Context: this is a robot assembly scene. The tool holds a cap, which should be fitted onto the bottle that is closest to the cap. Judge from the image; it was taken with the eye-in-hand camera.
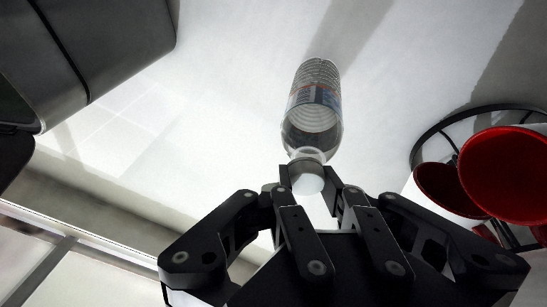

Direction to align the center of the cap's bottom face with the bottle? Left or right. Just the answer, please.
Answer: Right
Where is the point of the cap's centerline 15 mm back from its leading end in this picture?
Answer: [305, 185]
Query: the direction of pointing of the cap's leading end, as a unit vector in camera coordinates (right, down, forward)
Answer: [0.02, -0.68, 0.73]
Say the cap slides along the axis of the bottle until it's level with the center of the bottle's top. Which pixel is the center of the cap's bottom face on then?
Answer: [306, 147]
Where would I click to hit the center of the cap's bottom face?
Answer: [304, 170]
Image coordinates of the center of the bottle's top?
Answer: [308, 160]
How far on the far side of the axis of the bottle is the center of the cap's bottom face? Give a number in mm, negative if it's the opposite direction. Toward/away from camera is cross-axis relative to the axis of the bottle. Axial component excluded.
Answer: -15.0
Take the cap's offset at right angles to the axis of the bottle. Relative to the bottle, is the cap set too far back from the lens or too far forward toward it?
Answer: Too far forward toward the lens, 15.0 mm.
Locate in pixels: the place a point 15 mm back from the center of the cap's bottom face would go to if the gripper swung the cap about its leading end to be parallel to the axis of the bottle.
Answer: [302, 185]
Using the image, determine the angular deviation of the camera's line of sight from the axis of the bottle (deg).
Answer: 44.3 deg
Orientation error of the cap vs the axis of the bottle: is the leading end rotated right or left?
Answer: Left
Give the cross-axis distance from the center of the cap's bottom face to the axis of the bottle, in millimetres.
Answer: 15.2 mm
